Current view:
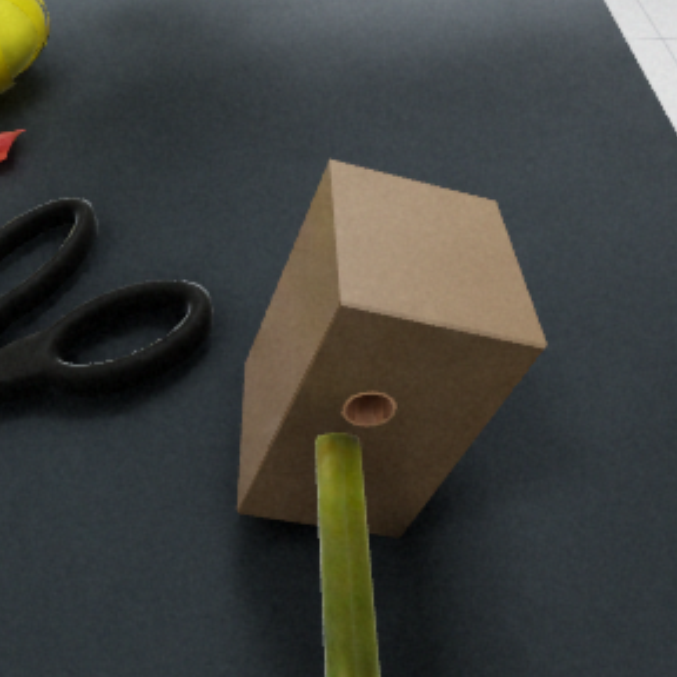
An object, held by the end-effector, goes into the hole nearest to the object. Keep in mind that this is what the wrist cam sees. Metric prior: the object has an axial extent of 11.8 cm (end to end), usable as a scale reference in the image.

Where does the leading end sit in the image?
(337, 435)

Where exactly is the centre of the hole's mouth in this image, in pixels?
(369, 409)

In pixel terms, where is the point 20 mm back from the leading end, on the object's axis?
(343, 560)

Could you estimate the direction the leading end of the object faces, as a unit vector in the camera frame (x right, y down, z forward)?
[-0.02, -0.70, 0.71]

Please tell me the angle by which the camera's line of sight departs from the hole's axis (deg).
54

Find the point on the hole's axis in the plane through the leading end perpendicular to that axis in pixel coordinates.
(372, 440)

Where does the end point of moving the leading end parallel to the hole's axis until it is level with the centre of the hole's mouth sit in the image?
(335, 404)

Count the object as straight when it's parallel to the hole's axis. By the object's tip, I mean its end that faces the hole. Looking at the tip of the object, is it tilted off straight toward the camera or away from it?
Toward

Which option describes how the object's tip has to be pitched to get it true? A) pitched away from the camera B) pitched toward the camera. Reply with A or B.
A

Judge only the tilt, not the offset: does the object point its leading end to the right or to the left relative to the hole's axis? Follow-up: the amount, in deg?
1° right

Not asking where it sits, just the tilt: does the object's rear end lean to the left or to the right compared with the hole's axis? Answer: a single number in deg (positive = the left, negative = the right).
+1

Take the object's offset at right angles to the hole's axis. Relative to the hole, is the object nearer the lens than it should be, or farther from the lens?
Nearer

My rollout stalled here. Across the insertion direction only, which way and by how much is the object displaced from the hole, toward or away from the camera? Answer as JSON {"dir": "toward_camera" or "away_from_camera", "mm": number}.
{"dir": "toward_camera", "mm": 2.0}

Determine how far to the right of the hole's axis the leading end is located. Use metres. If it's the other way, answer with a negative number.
-0.0059

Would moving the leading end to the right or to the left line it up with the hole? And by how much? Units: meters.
0.0059 m right

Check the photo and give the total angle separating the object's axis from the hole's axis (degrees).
7
